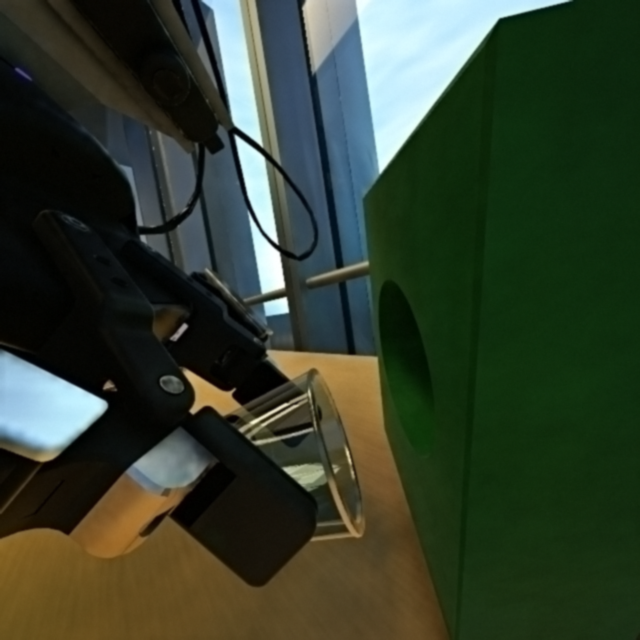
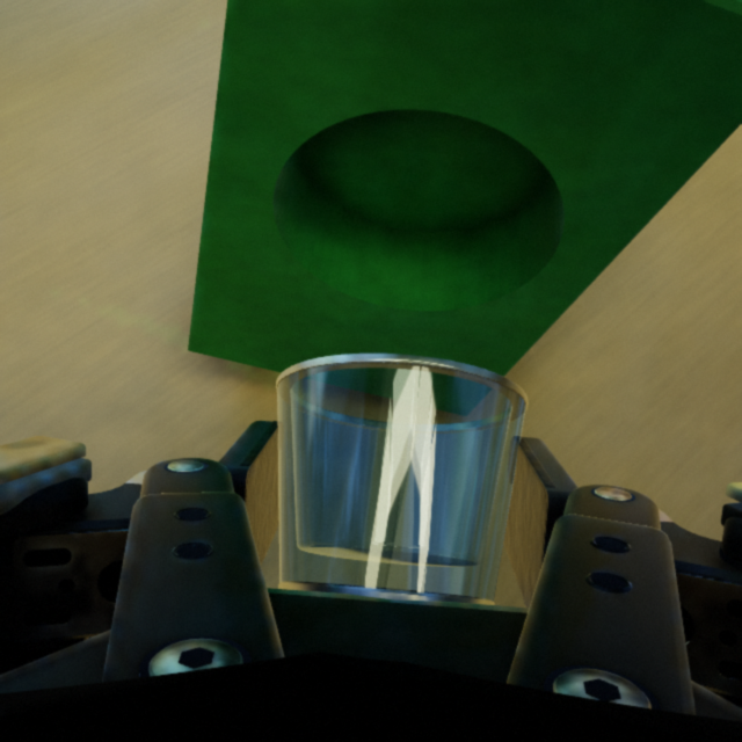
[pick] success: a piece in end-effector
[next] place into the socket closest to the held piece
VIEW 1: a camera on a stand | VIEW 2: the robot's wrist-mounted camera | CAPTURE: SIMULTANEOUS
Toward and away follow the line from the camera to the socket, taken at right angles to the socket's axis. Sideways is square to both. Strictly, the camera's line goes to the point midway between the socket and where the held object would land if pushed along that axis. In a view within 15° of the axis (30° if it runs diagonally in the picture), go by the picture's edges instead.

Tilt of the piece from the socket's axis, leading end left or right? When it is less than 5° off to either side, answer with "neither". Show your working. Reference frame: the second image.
Leading end at (400, 395)
30 mm back along its center line: (389, 549)
If it were straight, that would be at (385, 542)
The difference has a component of 5.1 px right
At about 5.51 px/mm, that's 5.1 / 5.51 = 0.9 mm
Its back end leans asin(0.9 / 30) = 2° that way, so its leading end points left
Answer: neither
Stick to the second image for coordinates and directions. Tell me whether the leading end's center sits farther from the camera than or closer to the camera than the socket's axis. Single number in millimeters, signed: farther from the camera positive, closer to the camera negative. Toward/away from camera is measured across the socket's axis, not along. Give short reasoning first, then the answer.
The second image: leading end at (400, 395), socket at (415, 227)
The first image: leading end at (337, 437), socket at (397, 361)
Let g be the gap along the axis, d the offset away from the second image's camera, and s the offset to the right in the second image
s ≈ 0.7 mm
In the second image it looks 32.8 mm out along the axis: 0.75 g + 0.66 d = 32.8
In the first image it looks 22.4 mm across the axis (down is positive): 0.96 d + 0.29 s = 22.4
Solving: g = 23.4 mm, d = 23.1 mm
Answer: 23.1
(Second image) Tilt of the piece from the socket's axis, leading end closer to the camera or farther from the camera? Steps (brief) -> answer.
If it were straight, the piece would be seen about 62° from end-on
It's seen about 74° from end-on
Its back end leans 74 - 62 = 12° farther from the camera, so its leading end points closer to the camera
Answer: Closer
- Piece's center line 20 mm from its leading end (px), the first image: (283, 455)
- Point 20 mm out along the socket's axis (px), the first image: (337, 369)
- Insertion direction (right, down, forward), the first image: [0.99, -0.15, -0.08]
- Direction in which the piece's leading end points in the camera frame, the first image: [0.93, -0.35, -0.06]
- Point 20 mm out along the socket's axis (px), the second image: (406, 314)
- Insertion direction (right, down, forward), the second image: [0.11, -0.86, 0.50]
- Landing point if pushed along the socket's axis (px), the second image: (411, 300)
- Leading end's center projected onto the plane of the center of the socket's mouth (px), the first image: (407, 430)
